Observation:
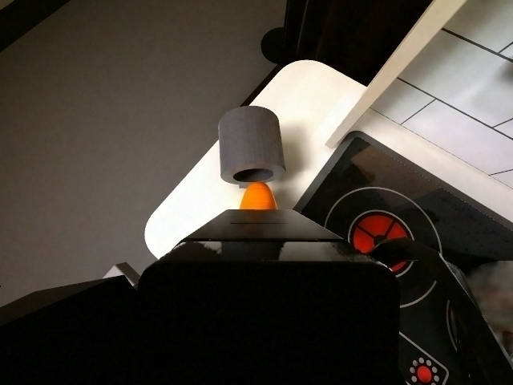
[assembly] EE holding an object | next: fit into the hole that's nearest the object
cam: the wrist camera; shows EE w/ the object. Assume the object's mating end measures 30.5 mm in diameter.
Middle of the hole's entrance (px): [253, 176]
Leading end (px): [258, 182]
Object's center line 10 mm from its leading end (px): [258, 194]
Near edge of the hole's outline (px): [252, 168]
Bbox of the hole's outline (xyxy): [233, 168, 273, 182]
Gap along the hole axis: 0.49 cm
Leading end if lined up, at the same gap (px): [254, 182]
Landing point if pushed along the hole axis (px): [258, 176]
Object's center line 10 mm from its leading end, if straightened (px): [259, 194]
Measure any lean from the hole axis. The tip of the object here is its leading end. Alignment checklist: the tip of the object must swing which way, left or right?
left
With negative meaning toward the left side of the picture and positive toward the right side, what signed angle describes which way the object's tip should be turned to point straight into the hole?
-6°
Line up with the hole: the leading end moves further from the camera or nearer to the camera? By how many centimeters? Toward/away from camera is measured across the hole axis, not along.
Can't tell exactly from this view: somewhere between 1.10 cm nearer and 0.00 cm. A closer look or another angle would help.
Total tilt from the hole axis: 6 degrees
